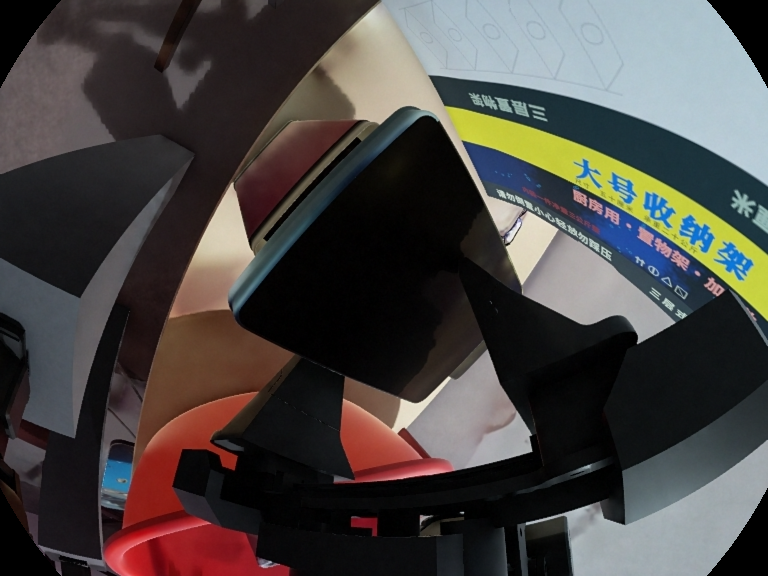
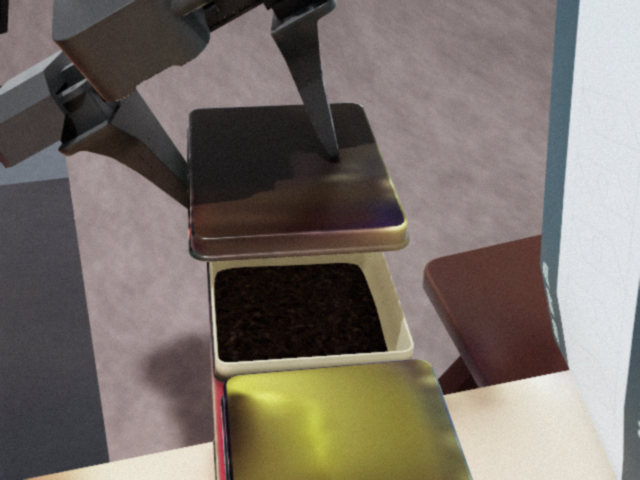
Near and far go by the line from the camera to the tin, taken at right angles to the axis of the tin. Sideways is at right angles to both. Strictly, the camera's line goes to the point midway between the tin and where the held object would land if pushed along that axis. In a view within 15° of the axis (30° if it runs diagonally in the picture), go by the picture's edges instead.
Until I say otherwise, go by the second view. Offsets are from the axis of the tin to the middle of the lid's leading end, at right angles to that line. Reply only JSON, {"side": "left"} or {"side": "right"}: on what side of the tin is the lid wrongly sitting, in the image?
{"side": "left"}
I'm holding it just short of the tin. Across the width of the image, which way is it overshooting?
To the left.
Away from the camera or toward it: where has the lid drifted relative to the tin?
Away from it
